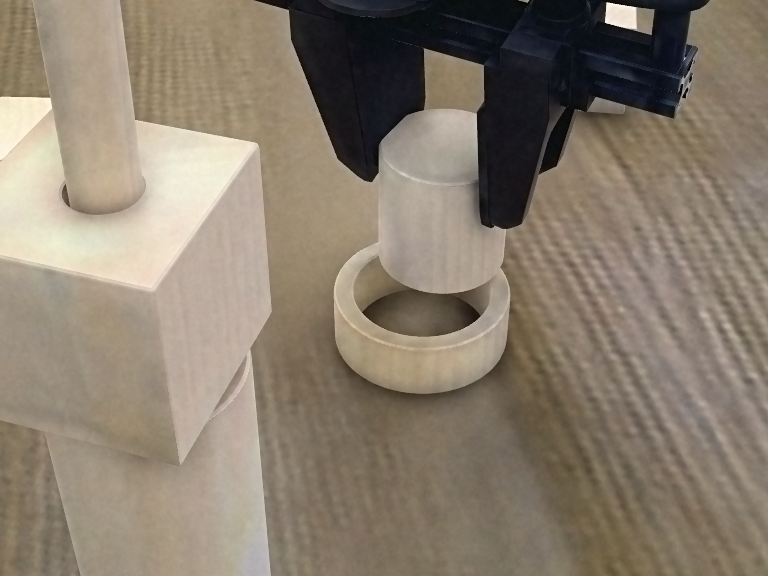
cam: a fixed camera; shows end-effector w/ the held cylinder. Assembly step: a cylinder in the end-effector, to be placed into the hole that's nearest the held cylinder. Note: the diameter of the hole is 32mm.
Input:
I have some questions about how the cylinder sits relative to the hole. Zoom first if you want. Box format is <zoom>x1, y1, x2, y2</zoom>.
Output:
<zoom>300, 60, 580, 340</zoom>
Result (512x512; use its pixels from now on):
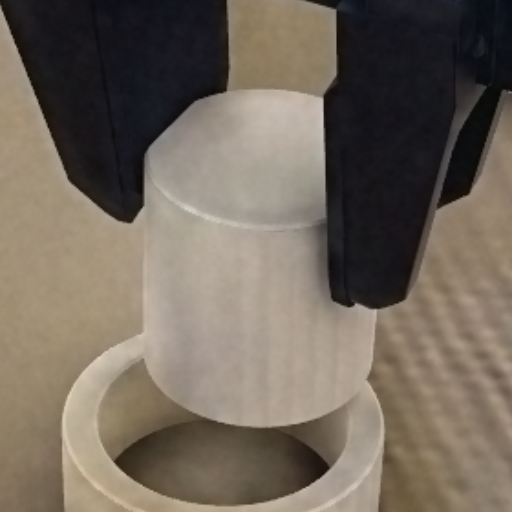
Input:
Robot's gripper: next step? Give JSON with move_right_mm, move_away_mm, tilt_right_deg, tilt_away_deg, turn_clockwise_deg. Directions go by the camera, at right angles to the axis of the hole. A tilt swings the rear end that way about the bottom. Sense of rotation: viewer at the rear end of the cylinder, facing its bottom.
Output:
{"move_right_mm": -4.1, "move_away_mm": -3.0, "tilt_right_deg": 0, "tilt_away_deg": 1, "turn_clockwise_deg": 0}
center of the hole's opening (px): [223, 416]
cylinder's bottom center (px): [257, 352]
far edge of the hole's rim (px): [226, 337]
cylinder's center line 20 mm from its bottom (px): [263, 226]
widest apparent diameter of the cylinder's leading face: 228 px
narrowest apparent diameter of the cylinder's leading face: 145 px
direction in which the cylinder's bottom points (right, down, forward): [-0.01, 0.75, 0.66]
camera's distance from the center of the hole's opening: 29.6 cm
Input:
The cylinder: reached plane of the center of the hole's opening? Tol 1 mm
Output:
no
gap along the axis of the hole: 0.8 cm
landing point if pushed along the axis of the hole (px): [255, 403]
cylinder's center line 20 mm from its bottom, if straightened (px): [263, 225]
